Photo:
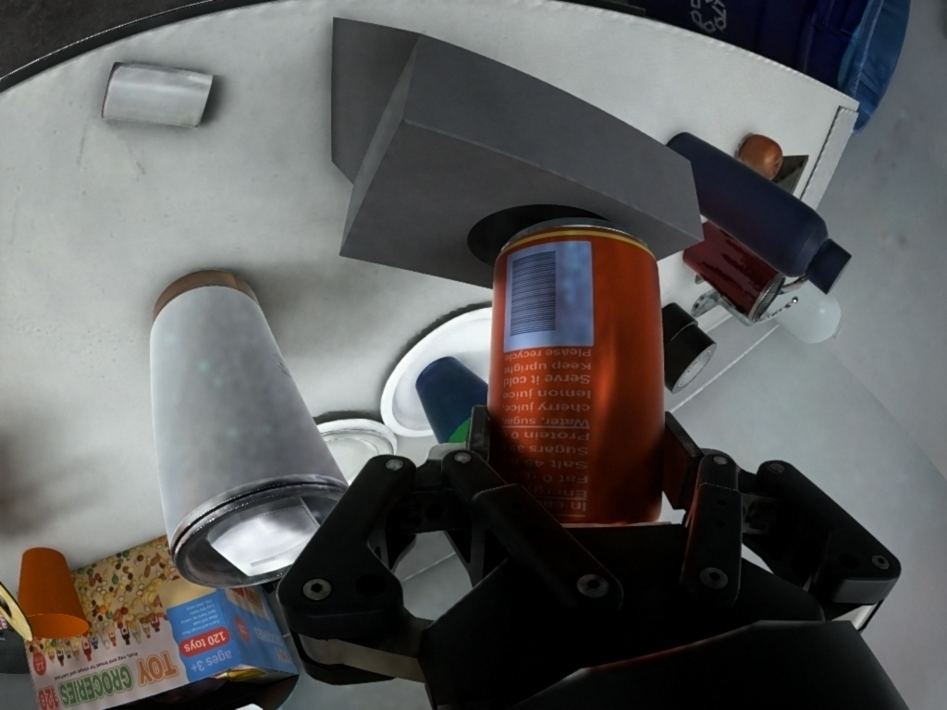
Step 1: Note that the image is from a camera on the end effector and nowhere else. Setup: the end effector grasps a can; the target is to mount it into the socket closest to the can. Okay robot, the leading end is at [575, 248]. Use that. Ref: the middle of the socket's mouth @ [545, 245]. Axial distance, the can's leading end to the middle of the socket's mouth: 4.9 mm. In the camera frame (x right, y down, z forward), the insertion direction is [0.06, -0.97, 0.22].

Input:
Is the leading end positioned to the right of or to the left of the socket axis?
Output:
Right
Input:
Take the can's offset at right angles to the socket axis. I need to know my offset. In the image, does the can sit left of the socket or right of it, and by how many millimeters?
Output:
Right of it, 12.9 mm
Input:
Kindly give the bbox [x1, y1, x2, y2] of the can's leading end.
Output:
[509, 214, 641, 273]
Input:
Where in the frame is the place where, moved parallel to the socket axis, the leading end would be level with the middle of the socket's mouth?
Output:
[575, 237]
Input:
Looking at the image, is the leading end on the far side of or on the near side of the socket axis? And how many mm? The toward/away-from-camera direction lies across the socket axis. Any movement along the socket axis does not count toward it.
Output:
Near side, 7.8 mm
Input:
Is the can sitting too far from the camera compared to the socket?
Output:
No
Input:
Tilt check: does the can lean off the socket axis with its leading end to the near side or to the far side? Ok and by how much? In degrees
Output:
Near side, 0.7°
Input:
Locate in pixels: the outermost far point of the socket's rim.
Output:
[547, 276]
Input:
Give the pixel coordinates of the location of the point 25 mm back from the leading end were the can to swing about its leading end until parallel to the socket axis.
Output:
[576, 305]
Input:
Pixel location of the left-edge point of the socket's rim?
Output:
[467, 246]
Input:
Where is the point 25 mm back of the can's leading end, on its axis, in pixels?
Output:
[576, 305]
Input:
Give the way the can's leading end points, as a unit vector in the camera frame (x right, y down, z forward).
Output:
[0.07, -0.98, 0.21]
